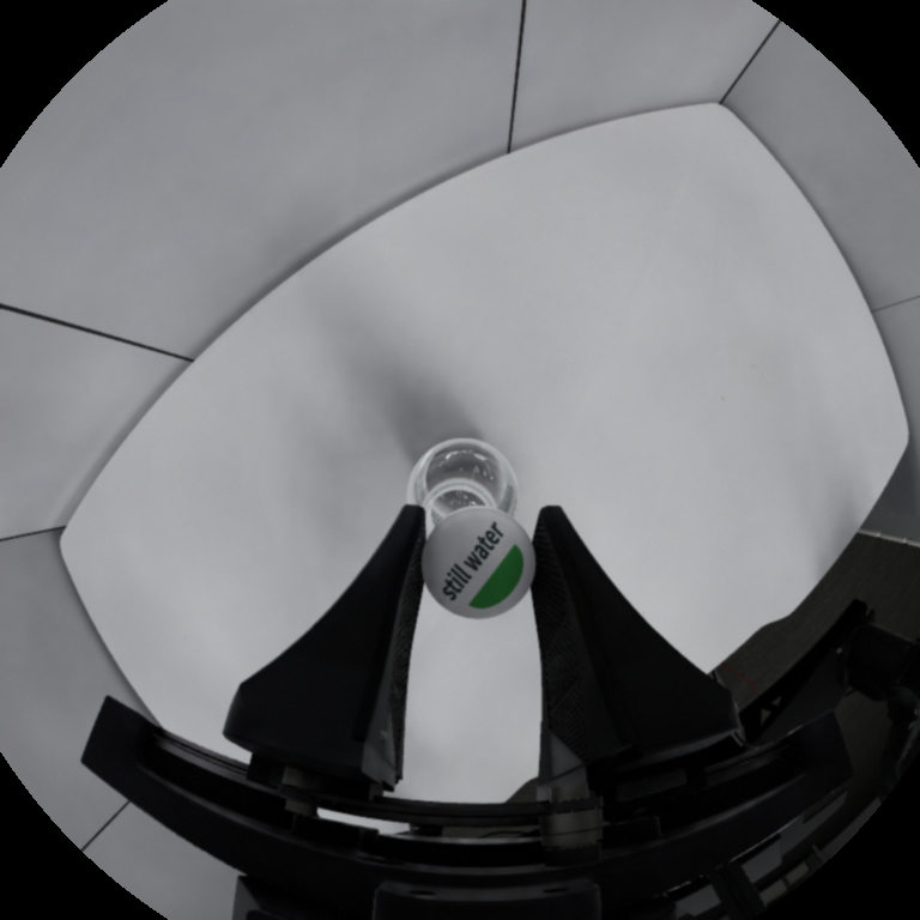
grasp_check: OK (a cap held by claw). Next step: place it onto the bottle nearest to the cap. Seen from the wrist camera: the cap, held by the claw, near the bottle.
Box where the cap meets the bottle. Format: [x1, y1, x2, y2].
[390, 420, 620, 650]
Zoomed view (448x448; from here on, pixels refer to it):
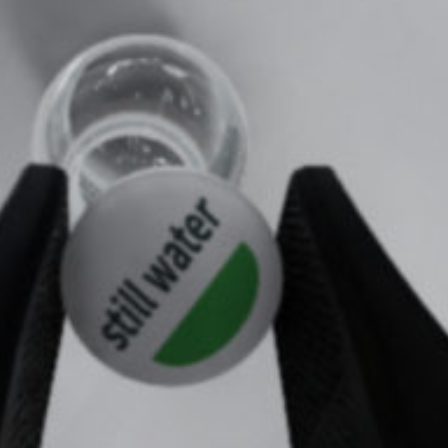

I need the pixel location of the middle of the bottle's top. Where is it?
(131, 200)

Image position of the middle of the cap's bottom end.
(170, 268)

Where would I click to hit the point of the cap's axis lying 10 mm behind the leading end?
(171, 279)

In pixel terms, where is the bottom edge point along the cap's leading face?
(169, 366)

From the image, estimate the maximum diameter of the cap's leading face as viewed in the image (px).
206 px

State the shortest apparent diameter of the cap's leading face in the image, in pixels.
199 px

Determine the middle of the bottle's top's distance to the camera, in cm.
12.4 cm

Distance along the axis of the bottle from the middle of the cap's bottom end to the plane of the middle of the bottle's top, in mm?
Unclear from nearly end-on: roughly 5 to 19 mm. A look from the side would help.

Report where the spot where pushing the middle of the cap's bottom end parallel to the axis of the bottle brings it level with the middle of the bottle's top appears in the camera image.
(168, 244)

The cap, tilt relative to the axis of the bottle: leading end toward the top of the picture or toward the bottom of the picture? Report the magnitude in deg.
Down, 7.5°

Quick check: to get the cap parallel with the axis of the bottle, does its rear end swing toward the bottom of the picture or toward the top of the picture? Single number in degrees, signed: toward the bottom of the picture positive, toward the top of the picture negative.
7.5

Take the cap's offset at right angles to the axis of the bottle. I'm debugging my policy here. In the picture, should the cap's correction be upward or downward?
Upward

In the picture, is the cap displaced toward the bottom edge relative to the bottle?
Yes

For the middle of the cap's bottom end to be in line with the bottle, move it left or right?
Left

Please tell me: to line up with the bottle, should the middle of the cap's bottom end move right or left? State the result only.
Left

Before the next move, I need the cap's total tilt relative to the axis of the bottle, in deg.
7.5°
